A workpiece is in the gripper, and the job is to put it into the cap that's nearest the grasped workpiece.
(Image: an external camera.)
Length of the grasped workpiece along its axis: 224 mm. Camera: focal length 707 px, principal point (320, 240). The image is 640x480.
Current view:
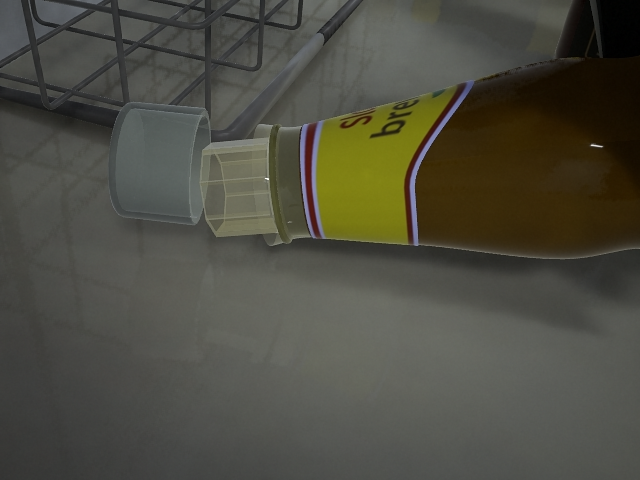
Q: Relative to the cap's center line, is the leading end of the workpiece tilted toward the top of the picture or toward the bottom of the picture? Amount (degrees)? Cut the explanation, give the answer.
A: Down, 10.5°

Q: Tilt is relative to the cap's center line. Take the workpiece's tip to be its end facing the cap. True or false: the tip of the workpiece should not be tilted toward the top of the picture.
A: False

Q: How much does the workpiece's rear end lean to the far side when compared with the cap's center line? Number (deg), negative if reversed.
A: -7.0

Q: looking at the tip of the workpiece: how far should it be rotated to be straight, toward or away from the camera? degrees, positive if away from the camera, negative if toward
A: -7.0°

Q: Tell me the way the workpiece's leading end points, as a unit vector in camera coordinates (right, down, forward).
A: [-0.99, 0.07, 0.13]

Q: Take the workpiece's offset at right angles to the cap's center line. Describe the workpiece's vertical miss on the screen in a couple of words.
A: Too far down

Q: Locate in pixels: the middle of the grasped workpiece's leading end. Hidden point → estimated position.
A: (213, 189)

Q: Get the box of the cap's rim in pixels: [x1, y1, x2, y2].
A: [190, 115, 209, 217]

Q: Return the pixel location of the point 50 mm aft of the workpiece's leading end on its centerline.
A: (393, 174)

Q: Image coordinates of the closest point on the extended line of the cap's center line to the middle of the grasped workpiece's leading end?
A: (213, 168)

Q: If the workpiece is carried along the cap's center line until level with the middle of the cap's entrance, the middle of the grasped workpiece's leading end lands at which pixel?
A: (200, 188)

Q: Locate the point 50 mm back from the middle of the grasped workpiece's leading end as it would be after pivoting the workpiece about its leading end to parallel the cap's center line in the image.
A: (392, 208)

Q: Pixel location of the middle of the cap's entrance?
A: (200, 167)

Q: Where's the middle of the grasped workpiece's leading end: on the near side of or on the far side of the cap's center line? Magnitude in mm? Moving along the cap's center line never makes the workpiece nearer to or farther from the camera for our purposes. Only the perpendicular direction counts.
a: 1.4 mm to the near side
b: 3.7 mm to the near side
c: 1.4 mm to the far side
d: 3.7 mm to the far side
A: d

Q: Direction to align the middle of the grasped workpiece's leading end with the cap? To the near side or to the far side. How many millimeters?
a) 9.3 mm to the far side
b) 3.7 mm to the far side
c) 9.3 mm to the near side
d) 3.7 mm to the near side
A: d

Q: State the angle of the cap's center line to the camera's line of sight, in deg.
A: 80.1°

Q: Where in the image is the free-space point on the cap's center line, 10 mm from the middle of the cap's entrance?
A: (237, 171)
